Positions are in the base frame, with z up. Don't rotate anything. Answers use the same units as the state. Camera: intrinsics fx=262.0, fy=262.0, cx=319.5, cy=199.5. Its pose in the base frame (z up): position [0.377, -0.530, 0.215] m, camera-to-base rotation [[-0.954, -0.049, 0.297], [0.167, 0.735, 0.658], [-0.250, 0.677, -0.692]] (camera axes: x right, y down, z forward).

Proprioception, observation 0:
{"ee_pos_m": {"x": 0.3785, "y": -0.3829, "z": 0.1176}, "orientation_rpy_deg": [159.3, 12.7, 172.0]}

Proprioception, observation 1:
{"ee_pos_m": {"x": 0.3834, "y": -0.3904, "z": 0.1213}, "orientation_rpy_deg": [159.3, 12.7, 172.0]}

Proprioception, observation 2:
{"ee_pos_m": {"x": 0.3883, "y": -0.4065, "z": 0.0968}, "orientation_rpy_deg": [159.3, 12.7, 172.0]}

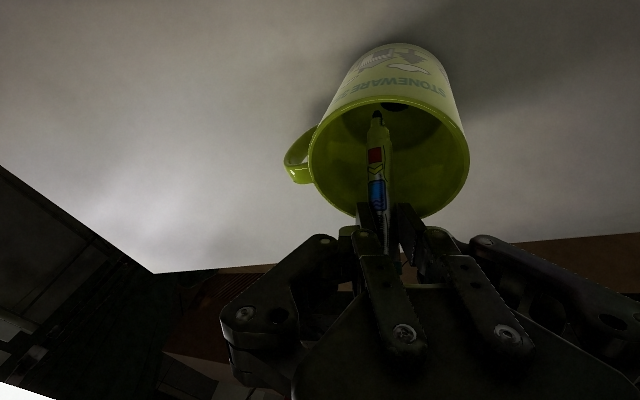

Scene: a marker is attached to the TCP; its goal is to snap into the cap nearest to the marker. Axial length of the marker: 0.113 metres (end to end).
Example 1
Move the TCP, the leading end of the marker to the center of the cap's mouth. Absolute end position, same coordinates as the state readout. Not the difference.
{"x": 0.3774, "y": -0.4094, "z": 0.0948}
